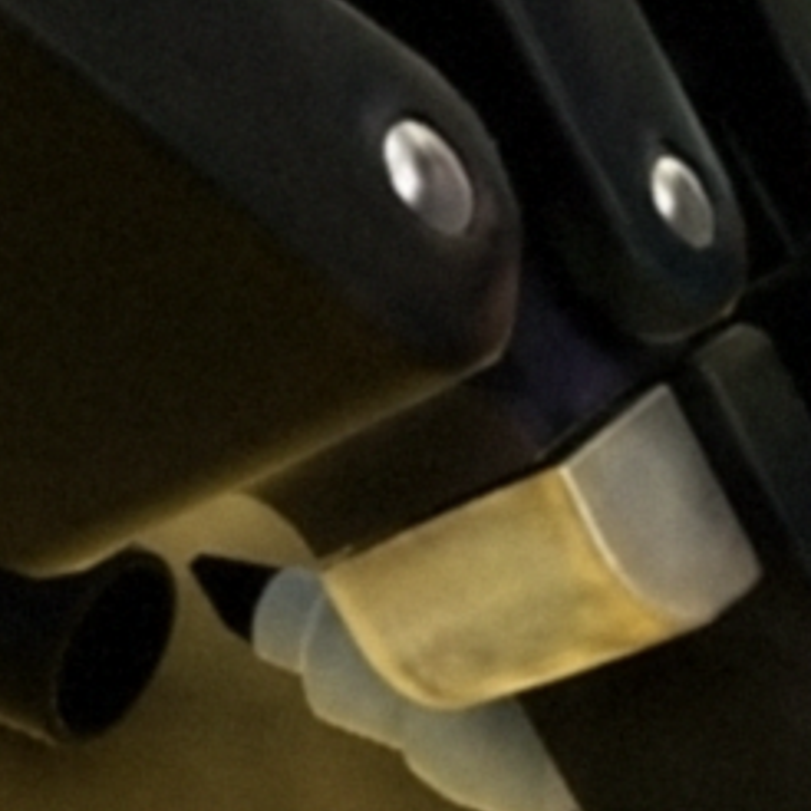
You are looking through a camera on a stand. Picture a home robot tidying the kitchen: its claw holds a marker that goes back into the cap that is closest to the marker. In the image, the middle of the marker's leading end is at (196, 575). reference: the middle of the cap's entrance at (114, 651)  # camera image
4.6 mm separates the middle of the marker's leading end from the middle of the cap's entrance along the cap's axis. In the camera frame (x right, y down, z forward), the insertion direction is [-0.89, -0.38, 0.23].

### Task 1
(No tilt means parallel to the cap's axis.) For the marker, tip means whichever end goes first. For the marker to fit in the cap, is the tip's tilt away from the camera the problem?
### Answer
Yes

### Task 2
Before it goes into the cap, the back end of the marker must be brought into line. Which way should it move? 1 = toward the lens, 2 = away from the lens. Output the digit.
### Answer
2

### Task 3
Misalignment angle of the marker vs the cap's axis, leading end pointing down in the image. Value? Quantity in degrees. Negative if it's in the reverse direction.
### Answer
5

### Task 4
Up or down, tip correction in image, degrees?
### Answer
Up 5°

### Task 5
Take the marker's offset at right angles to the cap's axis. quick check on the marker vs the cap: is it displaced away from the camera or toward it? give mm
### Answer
toward the camera, 2.8 mm

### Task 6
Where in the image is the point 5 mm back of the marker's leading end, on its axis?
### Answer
(256, 595)

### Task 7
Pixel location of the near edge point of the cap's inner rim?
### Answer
(71, 634)

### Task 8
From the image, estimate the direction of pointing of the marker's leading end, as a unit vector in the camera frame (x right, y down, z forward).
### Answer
[-0.91, -0.29, 0.29]

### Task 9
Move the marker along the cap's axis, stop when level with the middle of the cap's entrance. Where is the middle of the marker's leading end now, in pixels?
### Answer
(143, 551)
